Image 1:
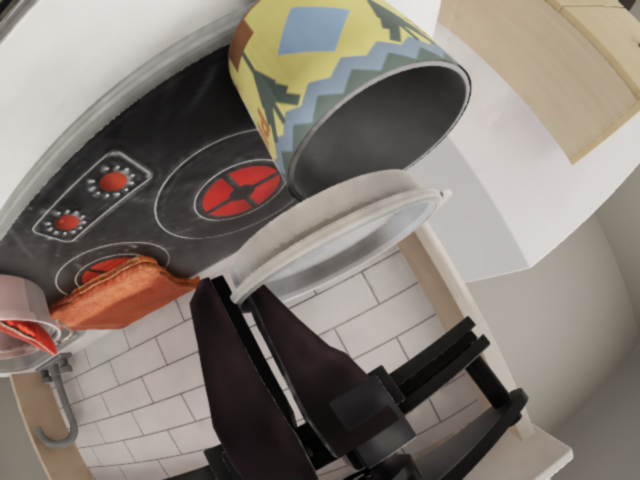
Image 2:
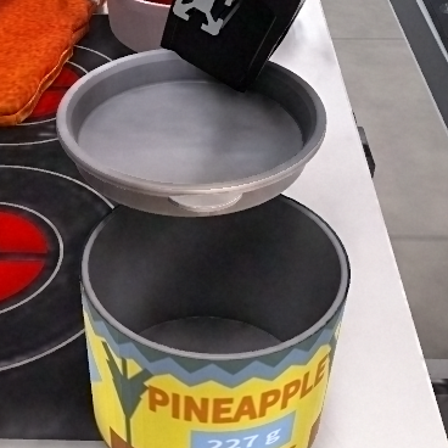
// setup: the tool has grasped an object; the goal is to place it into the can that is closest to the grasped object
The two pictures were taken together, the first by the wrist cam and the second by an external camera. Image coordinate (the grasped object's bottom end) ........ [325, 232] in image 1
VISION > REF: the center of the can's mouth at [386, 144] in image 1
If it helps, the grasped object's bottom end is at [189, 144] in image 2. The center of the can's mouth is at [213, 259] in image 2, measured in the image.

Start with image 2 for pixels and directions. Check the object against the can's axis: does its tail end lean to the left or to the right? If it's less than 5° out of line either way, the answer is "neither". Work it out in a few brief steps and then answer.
Leading end at [189, 144]
10 mm back along its center line: [190, 109]
If it were straight, that would be at [190, 109]
The difference has a component of 0.2 px to the left
At about 4.18 px/mm, that's 0.2 / 4.18 = 0.0 mm
Its tail end leans asin(0.0 / 10) = 0° that way
Answer: neither
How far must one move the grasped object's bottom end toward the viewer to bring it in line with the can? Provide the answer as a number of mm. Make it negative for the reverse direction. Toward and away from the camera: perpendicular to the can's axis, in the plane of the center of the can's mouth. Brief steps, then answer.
Image 2: leading end at [189, 144], can at [213, 259]
Image 1: leading end at [325, 232], can at [386, 144]
Let g be the gap along the axis, d the offset away from image 2's camera, and s the offset to the right in image 2
s ≈ -6.7 mm
In image 2 it looks 28.2 mm out along the axis: 0.75 g + 0.66 d + 0.02 s = 28.2
In image 1 it looks 10.2 mm out along the axis: 0.92 g - 0.16 d - 0.37 s = 10.2
Solving: g = 13.2 mm, d = 27.9 mm
Answer: +27.9
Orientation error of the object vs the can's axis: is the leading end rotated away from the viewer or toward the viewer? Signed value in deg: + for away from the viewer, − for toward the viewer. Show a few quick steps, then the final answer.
If it were straight, the object would be seen about 57° from end-on
It's seen about 57° from end-on
Its tail end leans 57 - 57 = 0°
Answer: 0
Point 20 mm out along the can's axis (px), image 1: [424, 200]
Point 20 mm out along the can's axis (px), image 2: [217, 189]
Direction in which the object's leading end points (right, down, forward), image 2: [0.02, 0.72, 0.69]
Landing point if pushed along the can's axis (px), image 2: [188, 188]
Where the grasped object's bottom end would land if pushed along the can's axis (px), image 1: [304, 194]
